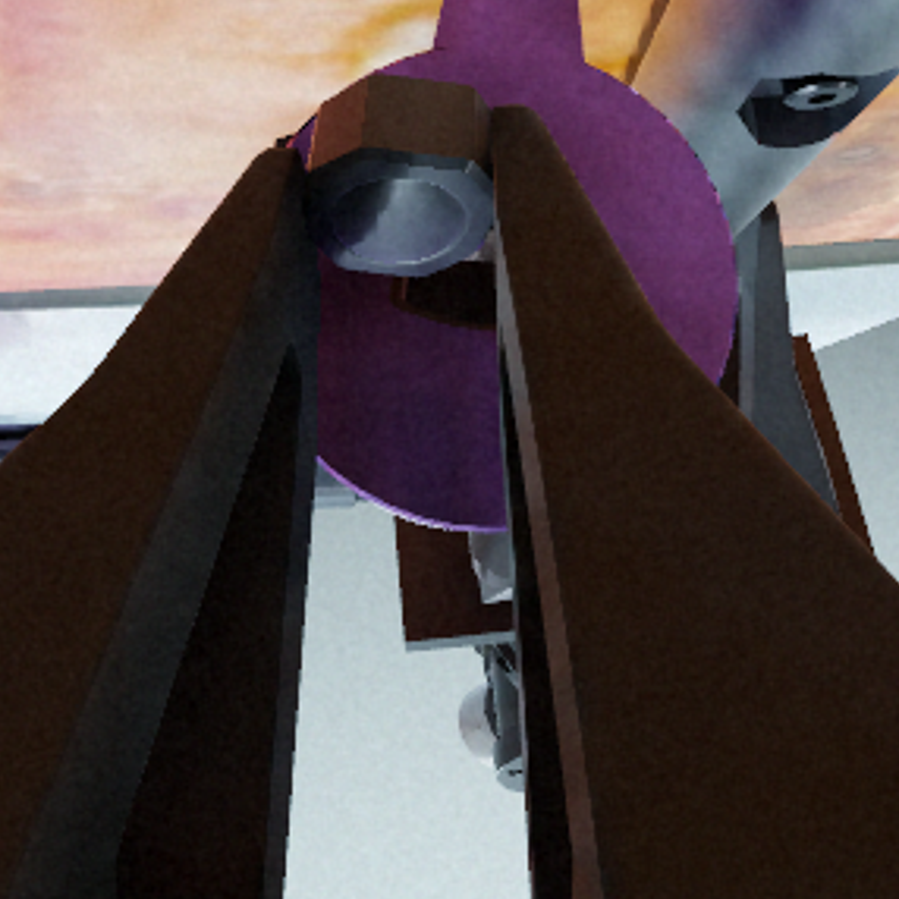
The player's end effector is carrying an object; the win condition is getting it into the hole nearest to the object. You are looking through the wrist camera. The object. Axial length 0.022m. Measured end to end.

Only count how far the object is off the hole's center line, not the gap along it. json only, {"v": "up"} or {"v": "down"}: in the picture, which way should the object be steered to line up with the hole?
{"v": "down"}
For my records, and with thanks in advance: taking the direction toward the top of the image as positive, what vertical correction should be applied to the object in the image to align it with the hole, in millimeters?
-2.6 mm
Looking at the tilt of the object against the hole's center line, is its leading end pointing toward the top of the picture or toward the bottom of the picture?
down
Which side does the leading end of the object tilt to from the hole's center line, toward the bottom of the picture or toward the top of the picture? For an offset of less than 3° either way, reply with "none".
down
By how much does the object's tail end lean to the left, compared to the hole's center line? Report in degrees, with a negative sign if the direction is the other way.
-8
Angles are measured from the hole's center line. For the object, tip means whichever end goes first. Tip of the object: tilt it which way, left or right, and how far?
8° to the right
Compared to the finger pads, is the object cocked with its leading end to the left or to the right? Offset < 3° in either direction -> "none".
left
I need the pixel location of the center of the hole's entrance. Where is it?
(493, 277)
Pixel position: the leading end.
(383, 240)
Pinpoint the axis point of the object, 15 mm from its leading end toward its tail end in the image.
(407, 163)
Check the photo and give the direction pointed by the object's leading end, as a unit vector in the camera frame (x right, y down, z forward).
[-0.08, 0.42, 0.90]
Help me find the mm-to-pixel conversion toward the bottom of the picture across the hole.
11.3
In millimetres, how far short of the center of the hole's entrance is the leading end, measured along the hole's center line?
Hard to tell from nearly end-on: probably 0 to 9 mm. A side view would settle it.
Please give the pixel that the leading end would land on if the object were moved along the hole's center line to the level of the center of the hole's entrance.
(384, 250)
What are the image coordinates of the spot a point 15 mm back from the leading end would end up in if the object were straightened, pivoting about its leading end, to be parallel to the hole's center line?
(379, 195)
